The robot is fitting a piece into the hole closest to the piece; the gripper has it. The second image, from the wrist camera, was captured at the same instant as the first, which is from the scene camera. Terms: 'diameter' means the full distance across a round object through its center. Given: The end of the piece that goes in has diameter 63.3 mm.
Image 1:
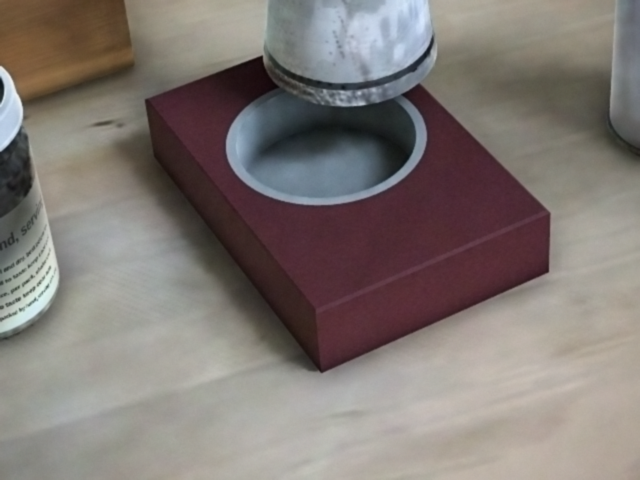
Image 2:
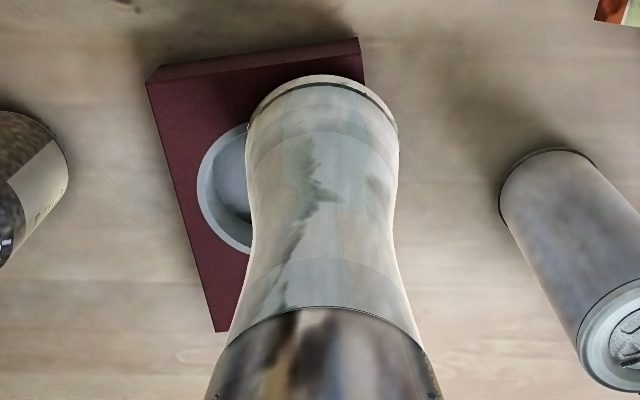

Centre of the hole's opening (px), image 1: (326, 138)
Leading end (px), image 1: (350, 52)
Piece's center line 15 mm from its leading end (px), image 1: (348, 19)
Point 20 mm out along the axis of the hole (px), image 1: (322, 94)
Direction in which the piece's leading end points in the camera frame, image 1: [0.06, 0.72, 0.69]
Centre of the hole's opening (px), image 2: (276, 193)
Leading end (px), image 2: (322, 149)
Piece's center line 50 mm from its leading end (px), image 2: (322, 210)
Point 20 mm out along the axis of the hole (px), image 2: (273, 215)
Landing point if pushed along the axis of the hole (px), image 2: (322, 137)
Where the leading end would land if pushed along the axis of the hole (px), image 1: (352, 81)

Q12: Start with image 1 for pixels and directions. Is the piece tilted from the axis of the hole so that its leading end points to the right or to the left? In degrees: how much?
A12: Left, 1 degree

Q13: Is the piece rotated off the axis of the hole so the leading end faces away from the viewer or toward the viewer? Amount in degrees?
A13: Away, 1 degree

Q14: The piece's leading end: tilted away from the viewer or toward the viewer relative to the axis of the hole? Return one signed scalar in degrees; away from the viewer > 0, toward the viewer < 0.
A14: 1

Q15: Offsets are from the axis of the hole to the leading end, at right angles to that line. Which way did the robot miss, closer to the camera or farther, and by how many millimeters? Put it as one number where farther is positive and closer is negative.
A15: +32.1 mm

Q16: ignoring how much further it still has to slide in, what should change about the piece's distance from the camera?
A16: make it closer
